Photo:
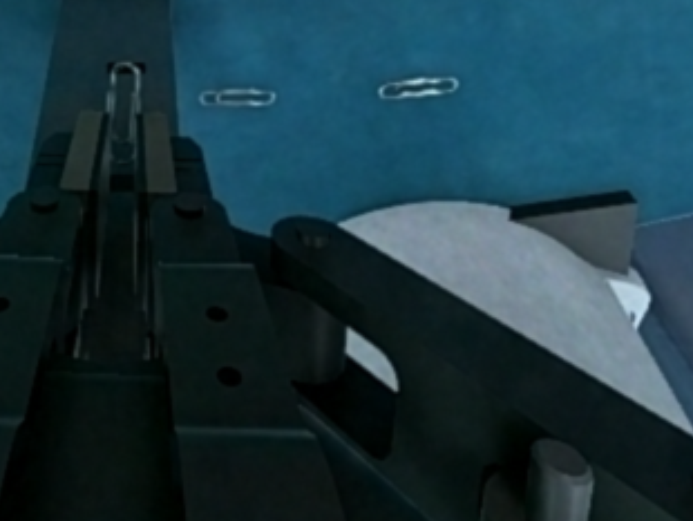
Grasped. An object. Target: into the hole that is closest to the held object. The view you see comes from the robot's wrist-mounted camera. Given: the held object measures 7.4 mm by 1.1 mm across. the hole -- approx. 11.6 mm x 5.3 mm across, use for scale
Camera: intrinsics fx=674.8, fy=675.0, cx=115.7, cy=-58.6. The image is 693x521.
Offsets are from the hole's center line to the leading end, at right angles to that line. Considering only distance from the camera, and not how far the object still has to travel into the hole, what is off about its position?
It is too far from the camera
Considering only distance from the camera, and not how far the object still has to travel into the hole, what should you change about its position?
Move it closer to the camera
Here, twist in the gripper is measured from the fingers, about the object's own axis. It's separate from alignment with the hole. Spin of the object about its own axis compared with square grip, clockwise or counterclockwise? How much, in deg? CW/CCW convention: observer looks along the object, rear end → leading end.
clockwise, 6°
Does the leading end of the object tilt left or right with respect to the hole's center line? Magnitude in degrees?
left, 1°
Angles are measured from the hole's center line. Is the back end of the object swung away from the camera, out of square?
Yes
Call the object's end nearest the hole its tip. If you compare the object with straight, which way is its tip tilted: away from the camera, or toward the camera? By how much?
Toward the camera, 6 degrees
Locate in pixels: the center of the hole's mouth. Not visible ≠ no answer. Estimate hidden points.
(121, 182)
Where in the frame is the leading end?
(122, 164)
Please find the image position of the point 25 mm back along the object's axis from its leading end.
(123, 74)
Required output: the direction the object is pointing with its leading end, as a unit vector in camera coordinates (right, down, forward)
[-0.01, 0.92, 0.39]
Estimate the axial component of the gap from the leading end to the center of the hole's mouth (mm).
4 mm
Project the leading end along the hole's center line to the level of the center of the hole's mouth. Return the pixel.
(122, 177)
